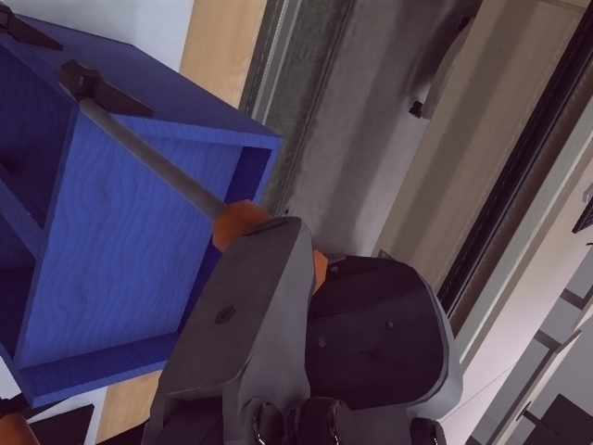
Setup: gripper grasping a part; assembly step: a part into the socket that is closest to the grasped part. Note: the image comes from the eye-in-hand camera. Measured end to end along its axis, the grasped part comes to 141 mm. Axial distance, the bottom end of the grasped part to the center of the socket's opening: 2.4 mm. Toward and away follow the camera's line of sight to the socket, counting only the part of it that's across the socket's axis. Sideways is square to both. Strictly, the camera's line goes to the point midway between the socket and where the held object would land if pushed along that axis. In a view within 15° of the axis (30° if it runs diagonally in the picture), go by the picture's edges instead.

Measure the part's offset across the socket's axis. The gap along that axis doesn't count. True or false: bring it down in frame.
False
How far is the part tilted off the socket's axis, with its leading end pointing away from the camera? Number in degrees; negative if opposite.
7
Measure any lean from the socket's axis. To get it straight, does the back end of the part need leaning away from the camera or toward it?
Away from the camera
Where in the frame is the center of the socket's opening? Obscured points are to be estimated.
(87, 86)
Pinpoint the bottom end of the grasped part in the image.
(83, 103)
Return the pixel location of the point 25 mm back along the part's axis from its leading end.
(107, 122)
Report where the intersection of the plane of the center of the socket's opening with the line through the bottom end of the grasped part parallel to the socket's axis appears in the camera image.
(80, 100)
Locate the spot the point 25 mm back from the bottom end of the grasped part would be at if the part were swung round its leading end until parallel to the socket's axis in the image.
(113, 127)
